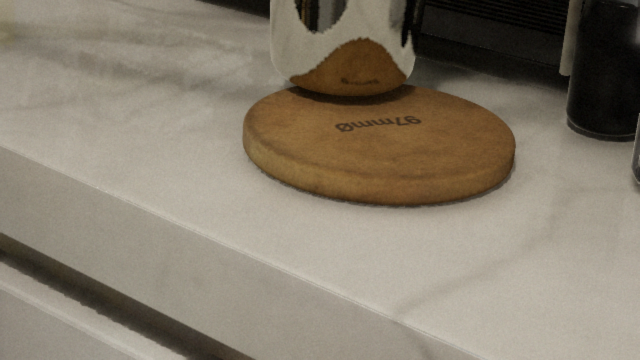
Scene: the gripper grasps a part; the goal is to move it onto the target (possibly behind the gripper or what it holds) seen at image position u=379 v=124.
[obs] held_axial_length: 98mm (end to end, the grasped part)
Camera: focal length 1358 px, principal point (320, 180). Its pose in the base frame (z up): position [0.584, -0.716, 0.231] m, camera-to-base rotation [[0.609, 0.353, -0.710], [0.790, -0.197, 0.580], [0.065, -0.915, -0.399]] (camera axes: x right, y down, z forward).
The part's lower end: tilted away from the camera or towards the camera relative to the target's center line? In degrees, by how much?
0 degrees
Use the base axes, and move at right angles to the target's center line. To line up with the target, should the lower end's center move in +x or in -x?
+x
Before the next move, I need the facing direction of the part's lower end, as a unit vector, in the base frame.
[-0.01, -0.01, -1.00]
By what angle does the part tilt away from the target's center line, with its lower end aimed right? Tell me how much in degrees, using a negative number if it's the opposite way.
-1
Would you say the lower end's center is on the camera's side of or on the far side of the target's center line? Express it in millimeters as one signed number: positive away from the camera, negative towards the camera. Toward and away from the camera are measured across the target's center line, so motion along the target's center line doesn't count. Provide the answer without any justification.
+38.8
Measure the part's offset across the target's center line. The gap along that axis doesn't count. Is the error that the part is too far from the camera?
Yes
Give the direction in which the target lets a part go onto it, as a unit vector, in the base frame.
[0.00, 0.00, -1.00]
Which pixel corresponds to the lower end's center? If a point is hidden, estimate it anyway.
(340, 77)
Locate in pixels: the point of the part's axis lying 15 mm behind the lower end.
(343, 41)
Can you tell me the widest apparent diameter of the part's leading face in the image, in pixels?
121
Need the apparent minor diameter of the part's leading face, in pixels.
40
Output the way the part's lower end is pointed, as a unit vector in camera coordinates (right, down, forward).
[-0.08, 0.91, 0.40]
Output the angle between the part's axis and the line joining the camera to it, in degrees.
71
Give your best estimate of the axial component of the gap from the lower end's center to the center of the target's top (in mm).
3.4
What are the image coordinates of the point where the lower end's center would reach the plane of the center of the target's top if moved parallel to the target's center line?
(339, 85)
